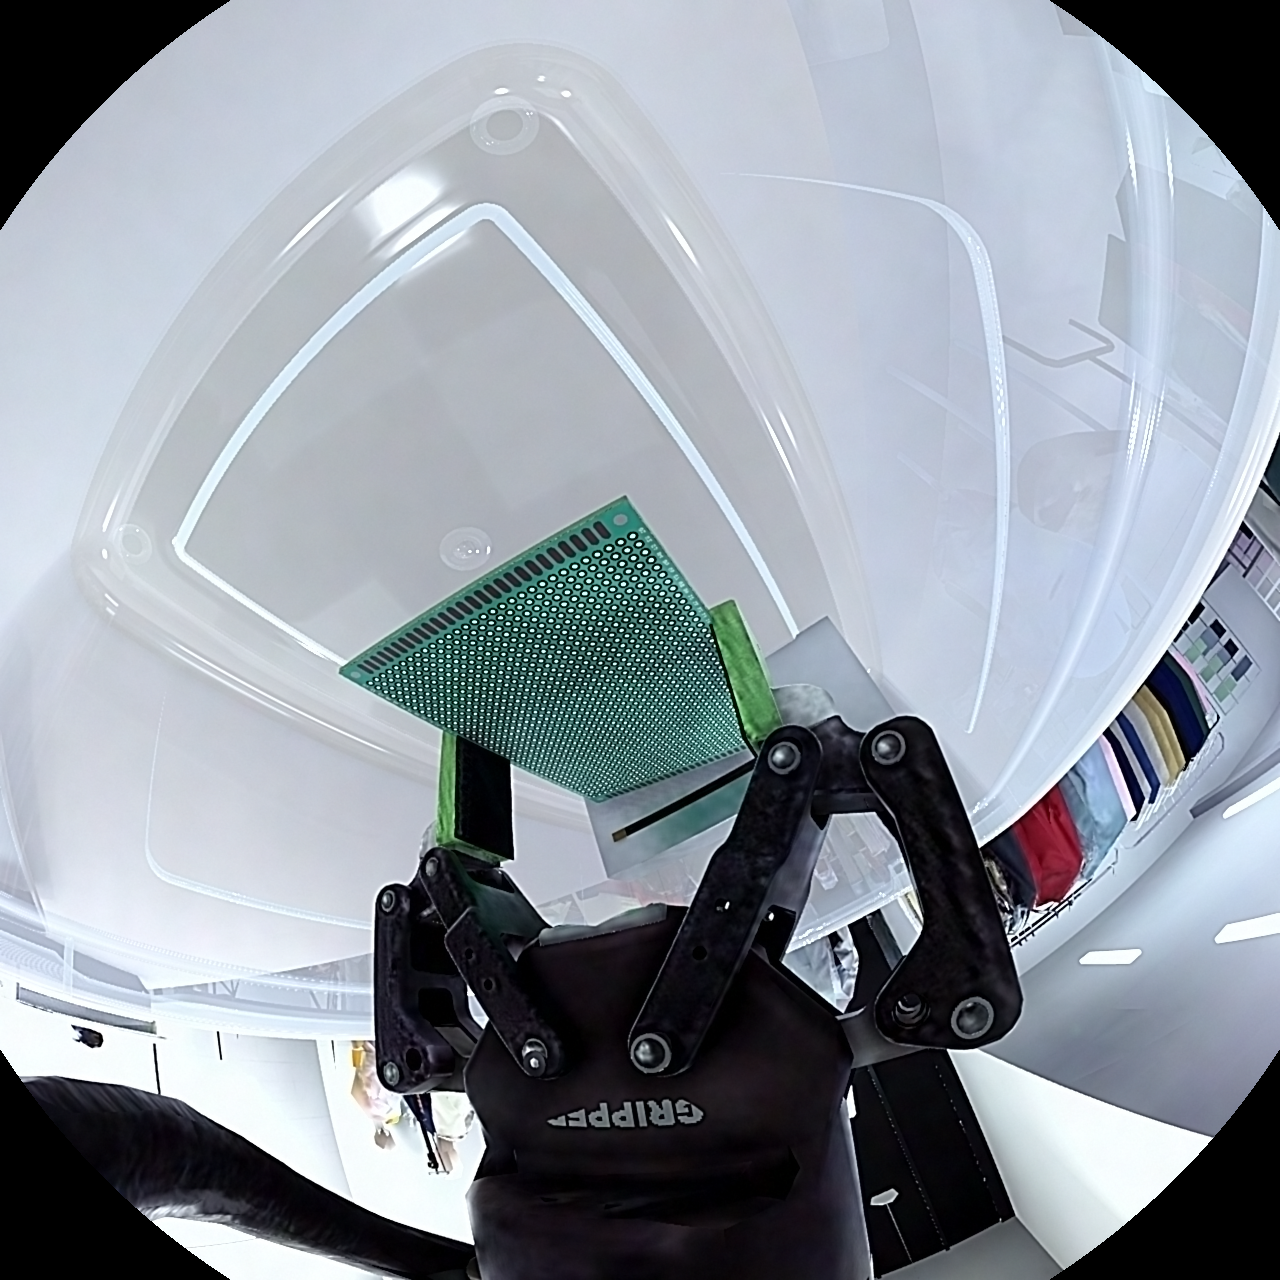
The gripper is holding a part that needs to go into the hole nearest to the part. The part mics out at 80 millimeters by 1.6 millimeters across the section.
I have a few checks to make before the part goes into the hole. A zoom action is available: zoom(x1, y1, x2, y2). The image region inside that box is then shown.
zoom(360, 400, 980, 1020)
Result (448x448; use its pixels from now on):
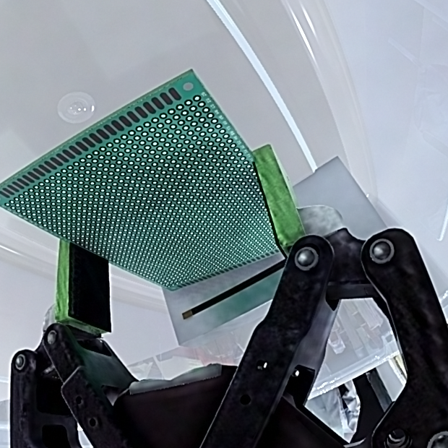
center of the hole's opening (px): (256, 278)
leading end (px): (237, 267)
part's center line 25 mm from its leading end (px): (216, 252)
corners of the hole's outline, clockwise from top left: (191, 309), (322, 237), (325, 242), (193, 314)
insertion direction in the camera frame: [0.47, 0.46, 0.75]
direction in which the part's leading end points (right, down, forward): [0.46, 0.47, 0.75]
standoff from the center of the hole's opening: 10.1 mm
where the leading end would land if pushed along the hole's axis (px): (244, 271)
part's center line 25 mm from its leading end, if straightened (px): (216, 253)
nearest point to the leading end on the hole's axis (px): (248, 274)
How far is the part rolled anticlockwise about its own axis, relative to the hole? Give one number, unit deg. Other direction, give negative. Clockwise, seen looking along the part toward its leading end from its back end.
-9
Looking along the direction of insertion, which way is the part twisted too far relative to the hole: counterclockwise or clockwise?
clockwise
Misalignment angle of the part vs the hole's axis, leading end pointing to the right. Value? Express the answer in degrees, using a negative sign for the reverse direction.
-1
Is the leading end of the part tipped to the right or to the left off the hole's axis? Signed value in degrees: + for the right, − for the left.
-1
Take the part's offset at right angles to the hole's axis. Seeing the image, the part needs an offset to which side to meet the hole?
The right
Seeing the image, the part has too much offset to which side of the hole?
The left
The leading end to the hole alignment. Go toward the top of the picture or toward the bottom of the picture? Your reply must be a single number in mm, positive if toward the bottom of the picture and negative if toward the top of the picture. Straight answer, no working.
+4.9
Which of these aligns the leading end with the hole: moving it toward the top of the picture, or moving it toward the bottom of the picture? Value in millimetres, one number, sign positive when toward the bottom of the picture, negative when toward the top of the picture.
+4.9
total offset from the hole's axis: 7.8 mm
